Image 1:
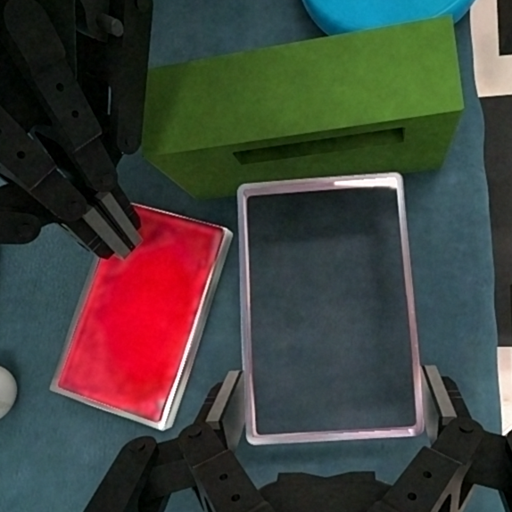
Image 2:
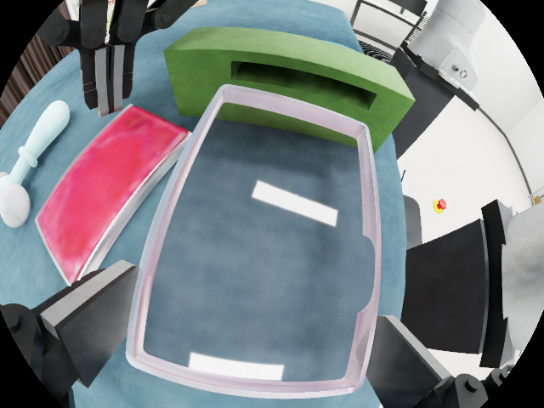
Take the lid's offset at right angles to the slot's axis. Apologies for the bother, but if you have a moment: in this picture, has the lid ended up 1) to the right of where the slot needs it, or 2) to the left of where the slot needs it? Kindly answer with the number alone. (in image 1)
2
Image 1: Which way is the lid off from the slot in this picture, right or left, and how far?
Left, 0.9 mm
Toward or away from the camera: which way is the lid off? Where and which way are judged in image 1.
Away from the camera
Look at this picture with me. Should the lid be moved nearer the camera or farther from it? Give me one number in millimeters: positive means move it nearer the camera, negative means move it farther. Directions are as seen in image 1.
+9.9 mm
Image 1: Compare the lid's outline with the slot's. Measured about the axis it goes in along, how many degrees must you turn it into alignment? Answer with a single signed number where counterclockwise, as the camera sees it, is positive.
+4 degrees
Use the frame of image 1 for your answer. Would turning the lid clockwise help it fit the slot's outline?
No.
